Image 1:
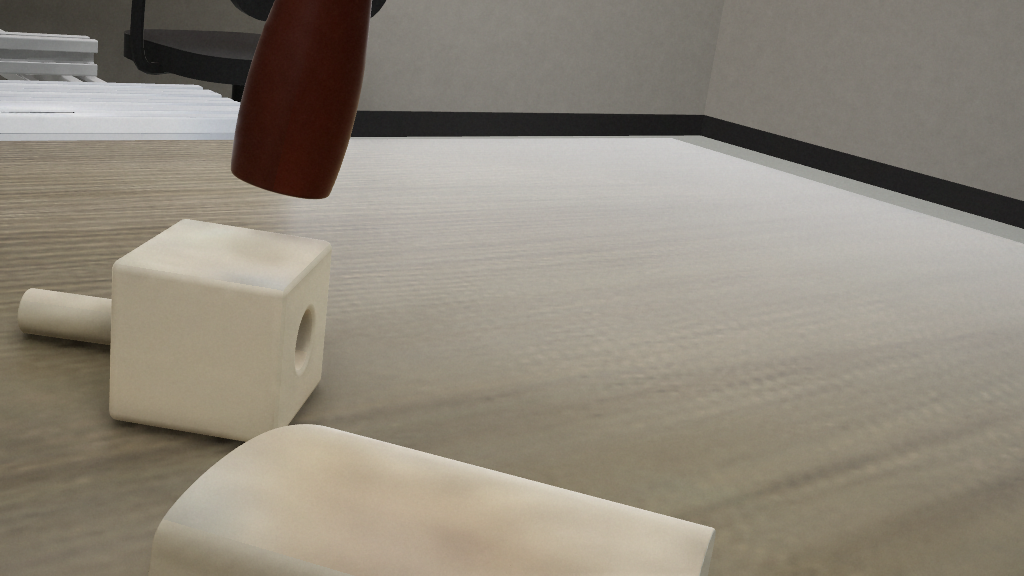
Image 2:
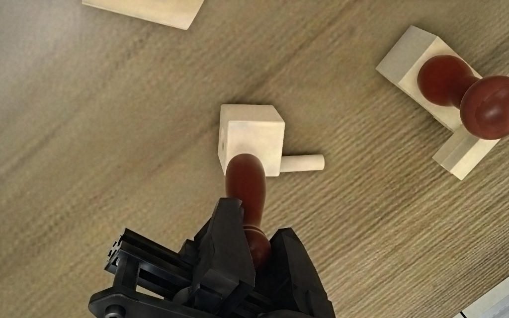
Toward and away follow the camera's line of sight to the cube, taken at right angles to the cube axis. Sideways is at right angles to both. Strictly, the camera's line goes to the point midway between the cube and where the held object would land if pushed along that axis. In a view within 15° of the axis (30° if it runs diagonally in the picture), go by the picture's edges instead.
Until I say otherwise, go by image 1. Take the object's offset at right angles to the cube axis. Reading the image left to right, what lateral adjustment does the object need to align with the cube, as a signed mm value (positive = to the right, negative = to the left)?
-7.7 mm
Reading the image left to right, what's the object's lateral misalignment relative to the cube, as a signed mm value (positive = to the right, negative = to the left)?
+7.7 mm
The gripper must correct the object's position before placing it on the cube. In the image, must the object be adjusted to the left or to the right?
To the left
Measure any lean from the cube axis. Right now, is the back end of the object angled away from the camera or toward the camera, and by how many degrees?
Away from the camera, 2 degrees
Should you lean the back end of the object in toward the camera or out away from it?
toward
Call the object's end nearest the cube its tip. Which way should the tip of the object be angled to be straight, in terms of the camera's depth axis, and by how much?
Away from the camera, 2°
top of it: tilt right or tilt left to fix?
left
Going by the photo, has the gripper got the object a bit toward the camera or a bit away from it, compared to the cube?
A bit away from the camera, 2.1 mm.
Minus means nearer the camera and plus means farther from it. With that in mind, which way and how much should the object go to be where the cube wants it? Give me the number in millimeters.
-2.1 mm
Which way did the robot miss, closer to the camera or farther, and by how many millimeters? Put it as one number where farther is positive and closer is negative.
+2.1 mm
